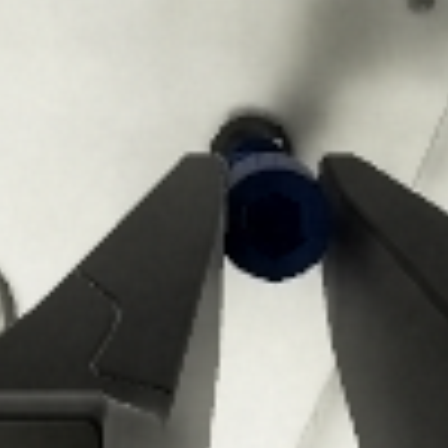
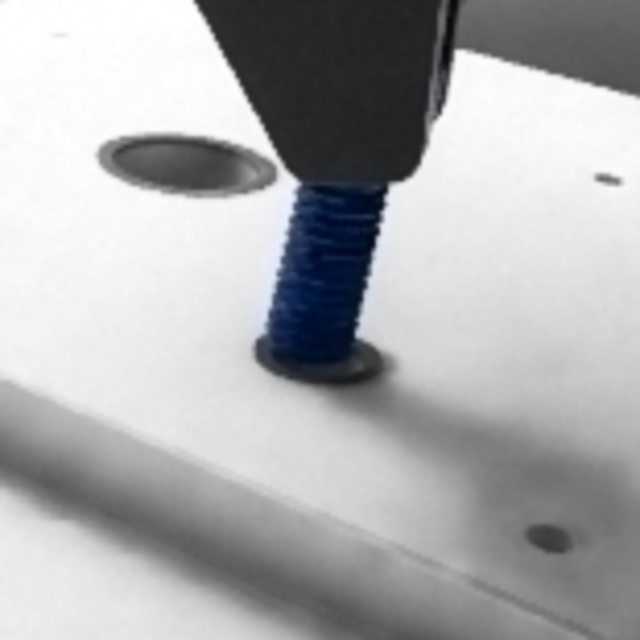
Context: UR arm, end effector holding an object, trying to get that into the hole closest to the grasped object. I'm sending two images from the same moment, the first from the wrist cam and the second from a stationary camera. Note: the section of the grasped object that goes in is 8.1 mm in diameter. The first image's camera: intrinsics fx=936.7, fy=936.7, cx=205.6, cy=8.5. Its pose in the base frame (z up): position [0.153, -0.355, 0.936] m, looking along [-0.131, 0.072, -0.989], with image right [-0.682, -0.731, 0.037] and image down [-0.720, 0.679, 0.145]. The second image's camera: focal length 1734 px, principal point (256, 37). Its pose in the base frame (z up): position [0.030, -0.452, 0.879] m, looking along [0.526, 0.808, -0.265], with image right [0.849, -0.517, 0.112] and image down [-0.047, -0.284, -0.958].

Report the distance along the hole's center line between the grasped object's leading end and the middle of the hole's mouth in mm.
0.9 mm

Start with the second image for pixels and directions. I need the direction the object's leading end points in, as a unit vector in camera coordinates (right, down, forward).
[-0.20, 0.95, 0.25]

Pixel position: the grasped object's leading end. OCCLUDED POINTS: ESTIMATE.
(306, 347)

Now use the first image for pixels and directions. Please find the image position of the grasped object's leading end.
(257, 165)

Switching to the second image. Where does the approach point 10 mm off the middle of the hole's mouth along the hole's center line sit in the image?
(330, 252)

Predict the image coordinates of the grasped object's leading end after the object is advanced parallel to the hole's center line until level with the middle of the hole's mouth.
(305, 356)

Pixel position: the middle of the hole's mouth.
(317, 355)

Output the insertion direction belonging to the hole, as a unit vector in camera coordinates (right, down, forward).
[-0.11, 0.96, 0.26]

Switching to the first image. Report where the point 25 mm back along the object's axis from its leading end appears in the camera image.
(272, 217)

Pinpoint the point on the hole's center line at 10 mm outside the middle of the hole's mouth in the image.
(257, 180)

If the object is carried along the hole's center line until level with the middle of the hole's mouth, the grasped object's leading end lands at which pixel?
(257, 163)

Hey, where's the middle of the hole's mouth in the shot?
(251, 156)

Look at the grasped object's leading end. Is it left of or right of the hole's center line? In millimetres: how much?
Right, 0.5 mm

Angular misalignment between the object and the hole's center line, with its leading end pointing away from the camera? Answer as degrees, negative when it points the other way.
5.0

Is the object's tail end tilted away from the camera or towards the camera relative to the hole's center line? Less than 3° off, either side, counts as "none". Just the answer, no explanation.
Towards
